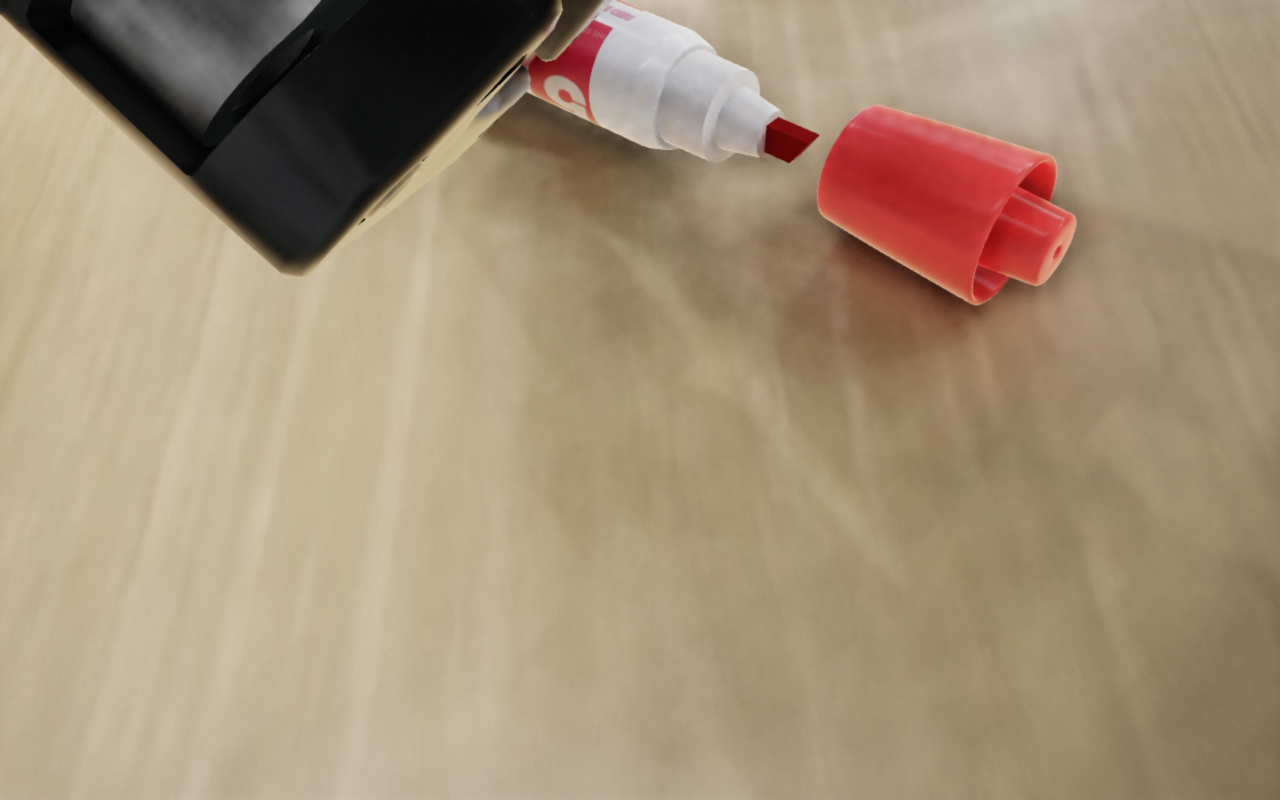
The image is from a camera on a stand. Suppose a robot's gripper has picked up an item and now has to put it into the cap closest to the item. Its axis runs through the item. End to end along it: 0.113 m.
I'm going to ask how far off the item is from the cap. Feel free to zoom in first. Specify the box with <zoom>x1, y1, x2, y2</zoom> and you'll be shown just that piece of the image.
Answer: <zoom>640, 0, 960, 320</zoom>
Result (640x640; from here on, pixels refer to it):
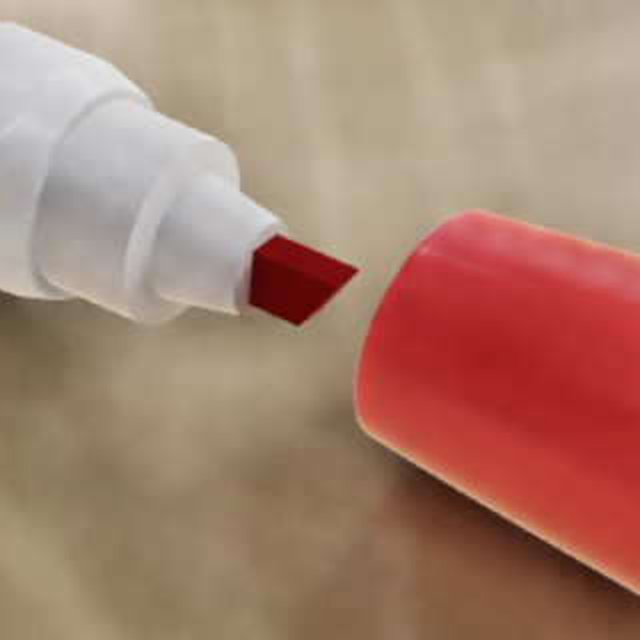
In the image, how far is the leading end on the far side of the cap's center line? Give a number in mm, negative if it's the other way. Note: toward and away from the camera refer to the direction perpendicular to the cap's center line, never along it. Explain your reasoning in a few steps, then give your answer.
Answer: Leading end at (346, 294), cap at (426, 325)
Gap along the axis ≈ 4.6 mm
Pushed straight in, it lands at (407, 321)
Its miss has a component of 18.1 px toward the camera
Scale that way ≈ 6.44 px/mm
Offset = 18.1 / 6.44 = 2.8 mm
Answer: -2.8
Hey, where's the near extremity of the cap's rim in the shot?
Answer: (383, 306)
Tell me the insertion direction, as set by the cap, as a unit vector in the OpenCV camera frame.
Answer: [0.75, 0.47, -0.47]
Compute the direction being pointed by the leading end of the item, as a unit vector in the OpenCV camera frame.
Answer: [0.76, 0.47, -0.44]
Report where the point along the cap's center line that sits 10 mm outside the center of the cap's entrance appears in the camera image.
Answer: (298, 269)
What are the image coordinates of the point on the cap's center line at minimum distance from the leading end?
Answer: (365, 299)
